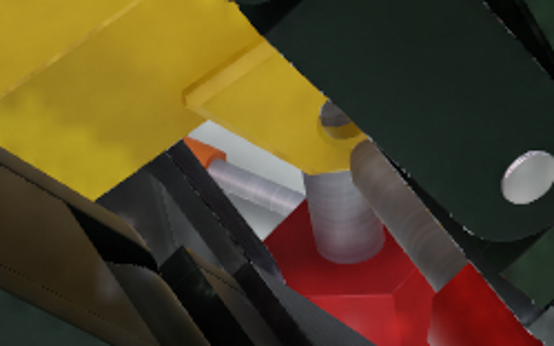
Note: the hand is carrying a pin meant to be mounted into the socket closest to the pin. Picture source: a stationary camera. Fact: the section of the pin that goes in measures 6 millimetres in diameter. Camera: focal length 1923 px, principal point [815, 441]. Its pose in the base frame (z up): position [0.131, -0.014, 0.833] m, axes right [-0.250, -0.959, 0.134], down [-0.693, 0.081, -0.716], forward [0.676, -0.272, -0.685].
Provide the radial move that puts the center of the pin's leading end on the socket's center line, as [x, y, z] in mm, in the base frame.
[0.7, -1.8, -1.0]
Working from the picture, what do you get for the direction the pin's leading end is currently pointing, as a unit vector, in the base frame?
[0.95, 0.32, -0.03]
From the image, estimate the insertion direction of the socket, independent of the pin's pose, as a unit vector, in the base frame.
[0.93, 0.36, 0.02]
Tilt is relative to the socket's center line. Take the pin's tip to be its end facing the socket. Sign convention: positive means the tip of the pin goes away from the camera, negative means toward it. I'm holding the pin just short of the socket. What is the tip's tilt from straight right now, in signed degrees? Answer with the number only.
4
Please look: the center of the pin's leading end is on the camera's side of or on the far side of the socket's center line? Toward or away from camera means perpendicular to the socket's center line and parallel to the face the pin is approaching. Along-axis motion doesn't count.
Camera's side
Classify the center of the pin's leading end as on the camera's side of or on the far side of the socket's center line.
Camera's side
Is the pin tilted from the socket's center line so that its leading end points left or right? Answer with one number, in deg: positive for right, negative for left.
1
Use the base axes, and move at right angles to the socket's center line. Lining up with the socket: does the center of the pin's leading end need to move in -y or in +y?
-y
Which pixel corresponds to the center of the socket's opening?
[351, 114]
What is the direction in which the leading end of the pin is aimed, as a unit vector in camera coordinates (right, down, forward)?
[-0.55, -0.61, 0.57]
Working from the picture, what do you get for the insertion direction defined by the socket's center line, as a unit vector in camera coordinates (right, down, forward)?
[-0.58, -0.63, 0.51]
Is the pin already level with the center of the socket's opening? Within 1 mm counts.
No
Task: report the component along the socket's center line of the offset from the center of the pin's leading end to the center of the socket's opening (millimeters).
8.0 mm
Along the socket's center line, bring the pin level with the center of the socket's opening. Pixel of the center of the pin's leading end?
[333, 111]
